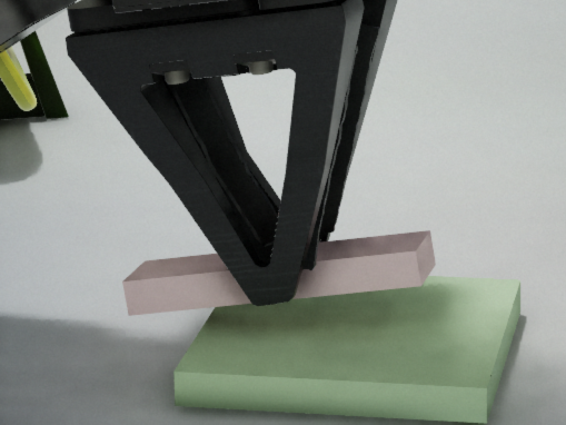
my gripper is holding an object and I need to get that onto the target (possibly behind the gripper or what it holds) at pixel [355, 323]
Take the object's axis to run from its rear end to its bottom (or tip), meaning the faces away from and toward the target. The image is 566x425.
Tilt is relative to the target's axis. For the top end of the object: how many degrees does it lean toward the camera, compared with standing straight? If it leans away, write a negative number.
-6°

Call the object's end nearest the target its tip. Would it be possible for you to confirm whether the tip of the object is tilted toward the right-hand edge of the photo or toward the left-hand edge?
It is tilted toward the right-hand edge.

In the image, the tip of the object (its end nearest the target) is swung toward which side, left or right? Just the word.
right

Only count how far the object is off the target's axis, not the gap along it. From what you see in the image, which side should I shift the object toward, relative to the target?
The right
